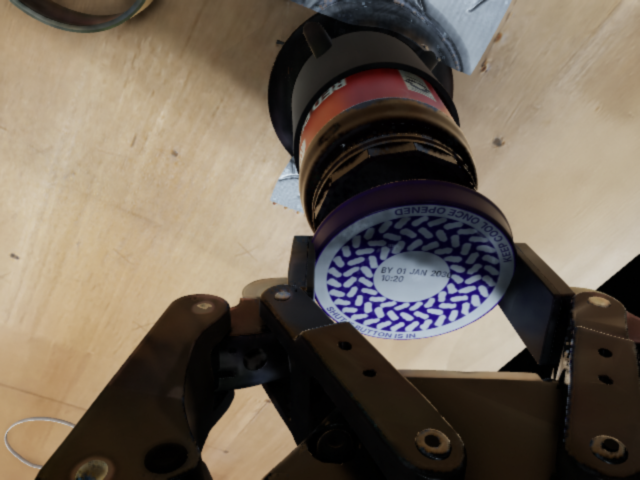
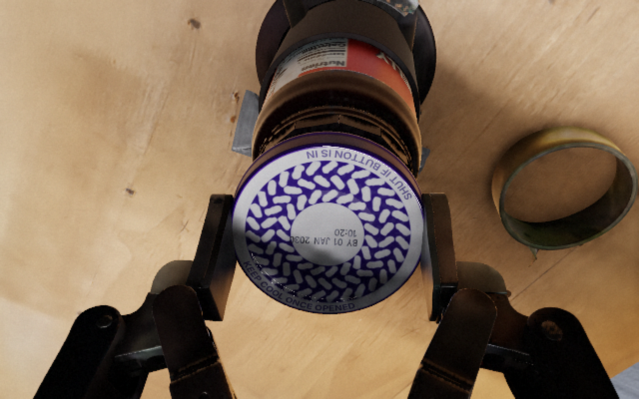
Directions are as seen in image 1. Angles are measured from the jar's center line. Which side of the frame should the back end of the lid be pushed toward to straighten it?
Right
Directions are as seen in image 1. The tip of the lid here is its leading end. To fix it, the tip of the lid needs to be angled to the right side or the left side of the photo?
It needs to be angled to the left side.
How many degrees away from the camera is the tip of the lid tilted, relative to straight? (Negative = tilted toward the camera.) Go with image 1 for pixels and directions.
-8°
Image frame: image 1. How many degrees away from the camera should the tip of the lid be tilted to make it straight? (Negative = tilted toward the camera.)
8°
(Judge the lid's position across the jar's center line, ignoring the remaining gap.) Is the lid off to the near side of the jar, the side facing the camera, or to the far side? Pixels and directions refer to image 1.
far
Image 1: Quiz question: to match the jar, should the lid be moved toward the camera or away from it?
Toward it
